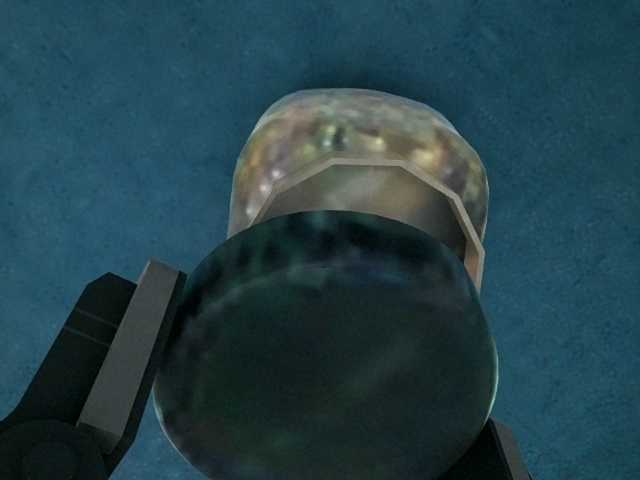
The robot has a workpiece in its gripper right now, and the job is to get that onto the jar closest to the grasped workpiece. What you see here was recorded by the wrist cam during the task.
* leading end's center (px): [327, 352]
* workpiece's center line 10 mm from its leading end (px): [329, 389]
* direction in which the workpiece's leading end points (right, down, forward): [-0.02, -0.53, 0.85]
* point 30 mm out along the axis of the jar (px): [373, 337]
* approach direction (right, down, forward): [-0.02, -0.30, 0.95]
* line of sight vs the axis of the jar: 22 degrees
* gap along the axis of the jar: 24.0 mm
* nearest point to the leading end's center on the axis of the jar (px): [370, 324]
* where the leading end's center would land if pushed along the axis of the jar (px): [324, 304]
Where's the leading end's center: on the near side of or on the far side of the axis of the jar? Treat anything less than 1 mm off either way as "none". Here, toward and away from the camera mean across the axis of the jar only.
far side
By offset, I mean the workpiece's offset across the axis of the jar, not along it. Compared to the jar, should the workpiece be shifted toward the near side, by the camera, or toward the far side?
Toward the near side, 5.2 mm.
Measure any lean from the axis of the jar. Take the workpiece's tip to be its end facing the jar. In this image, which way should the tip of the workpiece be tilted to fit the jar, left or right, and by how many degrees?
Left, 2 degrees
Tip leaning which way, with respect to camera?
Toward the camera.
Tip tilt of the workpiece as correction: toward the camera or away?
As correction, the tip should be tilted 14° away from the camera.
